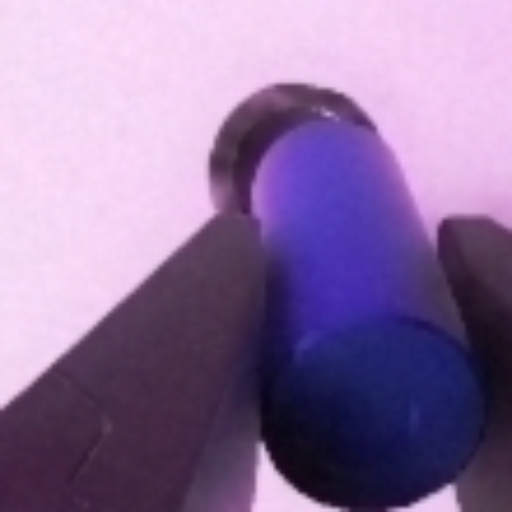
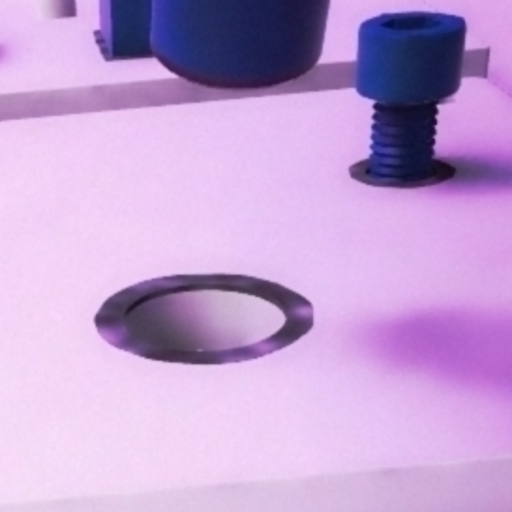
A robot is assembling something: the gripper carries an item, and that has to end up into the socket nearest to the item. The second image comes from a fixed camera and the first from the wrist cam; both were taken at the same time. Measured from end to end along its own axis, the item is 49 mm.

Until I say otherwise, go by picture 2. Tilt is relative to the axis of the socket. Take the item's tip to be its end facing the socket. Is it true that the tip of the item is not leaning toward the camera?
Yes
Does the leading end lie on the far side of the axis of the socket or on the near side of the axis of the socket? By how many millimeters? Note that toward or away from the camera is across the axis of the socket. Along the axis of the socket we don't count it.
0 mm
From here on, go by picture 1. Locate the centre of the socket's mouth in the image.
(299, 174)
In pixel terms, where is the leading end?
(329, 191)
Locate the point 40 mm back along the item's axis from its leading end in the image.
(363, 362)
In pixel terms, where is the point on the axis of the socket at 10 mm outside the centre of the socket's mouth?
(300, 178)
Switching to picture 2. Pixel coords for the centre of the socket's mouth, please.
(204, 315)
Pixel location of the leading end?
(235, 48)
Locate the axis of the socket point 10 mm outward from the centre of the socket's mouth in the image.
(204, 222)
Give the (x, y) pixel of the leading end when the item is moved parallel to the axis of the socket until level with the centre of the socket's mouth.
(231, 316)
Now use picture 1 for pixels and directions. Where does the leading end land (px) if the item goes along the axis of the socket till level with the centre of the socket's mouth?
(321, 181)
